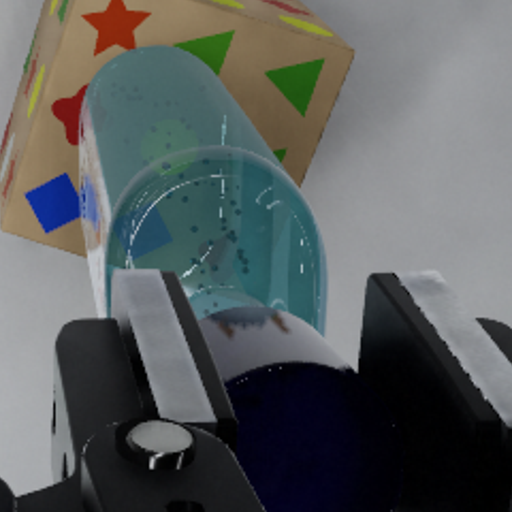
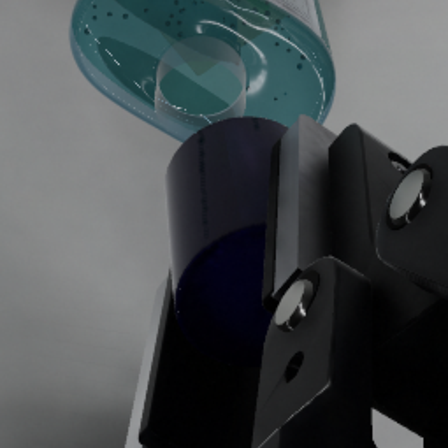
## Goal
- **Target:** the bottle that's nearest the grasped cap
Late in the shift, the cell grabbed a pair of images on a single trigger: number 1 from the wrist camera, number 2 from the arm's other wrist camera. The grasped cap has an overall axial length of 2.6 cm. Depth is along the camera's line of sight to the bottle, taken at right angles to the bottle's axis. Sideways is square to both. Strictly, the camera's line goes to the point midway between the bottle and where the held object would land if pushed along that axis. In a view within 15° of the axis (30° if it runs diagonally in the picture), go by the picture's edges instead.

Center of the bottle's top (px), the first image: [226, 343]
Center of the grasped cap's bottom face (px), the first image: [246, 398]
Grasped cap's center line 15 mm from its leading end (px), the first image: [270, 438]
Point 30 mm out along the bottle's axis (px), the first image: [260, 438]
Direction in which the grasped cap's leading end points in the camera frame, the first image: [0.03, -0.26, 0.96]
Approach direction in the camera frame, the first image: [0.04, -0.39, 0.92]
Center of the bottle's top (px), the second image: [199, 78]
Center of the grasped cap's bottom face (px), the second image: [240, 180]
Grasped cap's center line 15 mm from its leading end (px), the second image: [253, 244]
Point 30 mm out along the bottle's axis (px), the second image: [196, 163]
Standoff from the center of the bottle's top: 32 mm
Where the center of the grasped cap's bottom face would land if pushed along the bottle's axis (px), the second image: [237, 86]
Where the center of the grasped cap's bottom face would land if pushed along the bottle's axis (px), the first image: [210, 301]
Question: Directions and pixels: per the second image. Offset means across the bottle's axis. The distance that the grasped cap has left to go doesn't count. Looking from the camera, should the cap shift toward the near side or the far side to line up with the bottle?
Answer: Near side
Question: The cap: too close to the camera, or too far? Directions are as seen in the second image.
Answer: Too far
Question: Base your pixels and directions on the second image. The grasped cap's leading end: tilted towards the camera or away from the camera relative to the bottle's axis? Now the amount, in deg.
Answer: 5° towards
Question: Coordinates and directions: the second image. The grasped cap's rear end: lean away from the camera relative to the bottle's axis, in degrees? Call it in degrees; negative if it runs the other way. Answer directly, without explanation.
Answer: 5
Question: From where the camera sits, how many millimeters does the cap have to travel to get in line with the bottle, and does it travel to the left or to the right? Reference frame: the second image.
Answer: 6 mm, to the left
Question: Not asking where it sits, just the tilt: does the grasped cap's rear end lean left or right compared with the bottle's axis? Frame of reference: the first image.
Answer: Right
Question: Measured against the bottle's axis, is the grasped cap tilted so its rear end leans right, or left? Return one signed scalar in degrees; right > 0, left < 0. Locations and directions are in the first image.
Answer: 3
